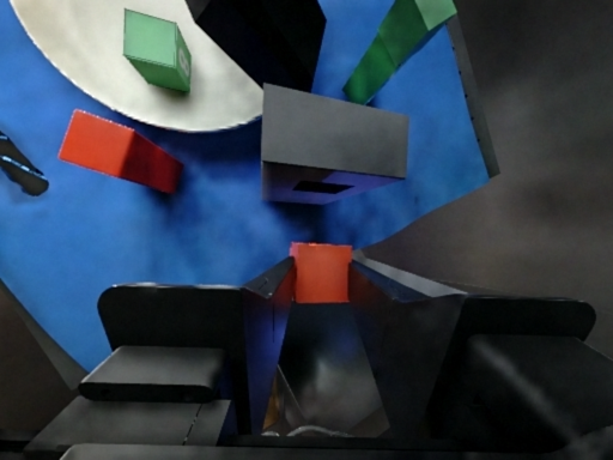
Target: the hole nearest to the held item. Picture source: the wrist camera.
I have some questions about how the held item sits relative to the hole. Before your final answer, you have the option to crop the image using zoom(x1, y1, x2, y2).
zoom(240, 110, 440, 310)
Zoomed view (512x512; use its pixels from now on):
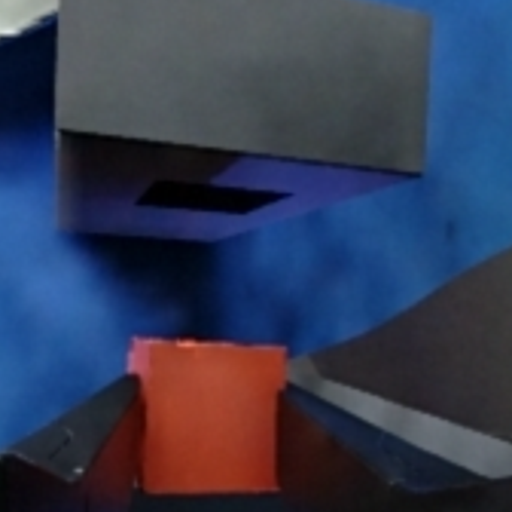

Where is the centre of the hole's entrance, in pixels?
(207, 200)

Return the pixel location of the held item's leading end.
(202, 342)

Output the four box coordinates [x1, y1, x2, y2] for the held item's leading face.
[131, 337, 287, 348]

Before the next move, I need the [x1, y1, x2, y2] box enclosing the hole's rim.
[133, 179, 296, 214]

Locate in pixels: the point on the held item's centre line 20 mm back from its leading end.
(197, 428)

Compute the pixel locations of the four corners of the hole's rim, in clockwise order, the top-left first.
(156, 179), (296, 193), (243, 214), (133, 205)

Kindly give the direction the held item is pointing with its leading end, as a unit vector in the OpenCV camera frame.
[0.06, -1.00, 0.06]

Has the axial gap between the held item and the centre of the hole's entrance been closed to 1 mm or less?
No

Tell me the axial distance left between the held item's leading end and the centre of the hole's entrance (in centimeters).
3.36 cm

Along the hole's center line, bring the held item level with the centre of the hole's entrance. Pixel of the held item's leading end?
(207, 200)

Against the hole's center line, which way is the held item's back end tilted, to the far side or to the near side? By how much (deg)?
Near side, 5.0 degrees

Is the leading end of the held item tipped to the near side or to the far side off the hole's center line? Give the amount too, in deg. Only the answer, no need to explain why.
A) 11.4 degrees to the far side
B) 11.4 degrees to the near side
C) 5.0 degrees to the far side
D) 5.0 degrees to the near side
C

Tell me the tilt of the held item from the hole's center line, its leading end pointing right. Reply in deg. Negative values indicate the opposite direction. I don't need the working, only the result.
0.7

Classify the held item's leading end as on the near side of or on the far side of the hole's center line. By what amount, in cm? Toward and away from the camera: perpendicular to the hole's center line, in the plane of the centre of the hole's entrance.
Can't tell exactly from this view: probably between 0.60 cm to the near side and 0.90 cm to the far side. I'd look again from closer, or from another side.

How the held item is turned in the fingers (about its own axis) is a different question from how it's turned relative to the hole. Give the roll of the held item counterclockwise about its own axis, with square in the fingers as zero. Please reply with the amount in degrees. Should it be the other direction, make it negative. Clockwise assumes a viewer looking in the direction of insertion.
-12.2

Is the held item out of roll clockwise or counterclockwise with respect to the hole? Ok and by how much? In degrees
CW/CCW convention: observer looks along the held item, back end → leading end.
Counterclockwise, 1.2 degrees

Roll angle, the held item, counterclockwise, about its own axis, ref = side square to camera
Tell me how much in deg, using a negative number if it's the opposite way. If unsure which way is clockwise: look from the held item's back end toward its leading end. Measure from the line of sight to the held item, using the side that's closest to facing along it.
-17.2

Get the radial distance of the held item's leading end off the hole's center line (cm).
0.02 cm
